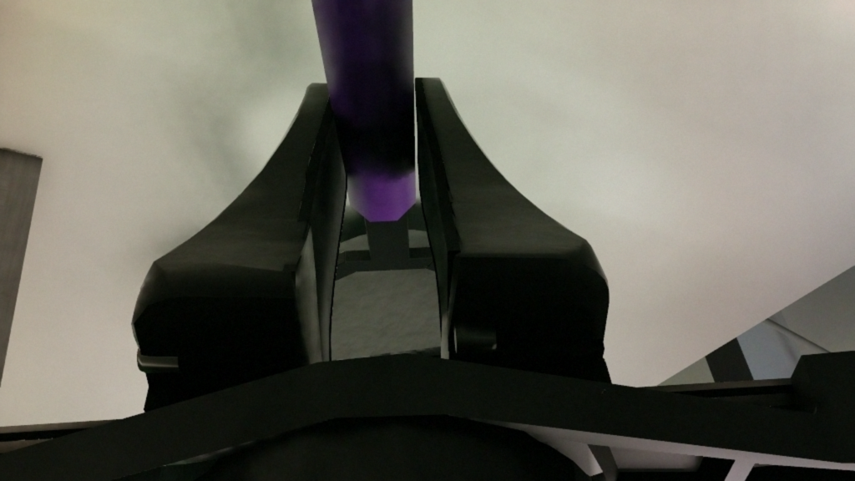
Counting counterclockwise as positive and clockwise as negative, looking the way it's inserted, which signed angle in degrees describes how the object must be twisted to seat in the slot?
5°
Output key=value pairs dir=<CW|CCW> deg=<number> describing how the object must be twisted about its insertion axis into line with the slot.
dir=CCW deg=5
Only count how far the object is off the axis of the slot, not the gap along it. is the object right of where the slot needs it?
no
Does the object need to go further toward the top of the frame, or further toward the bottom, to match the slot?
Further toward the bottom
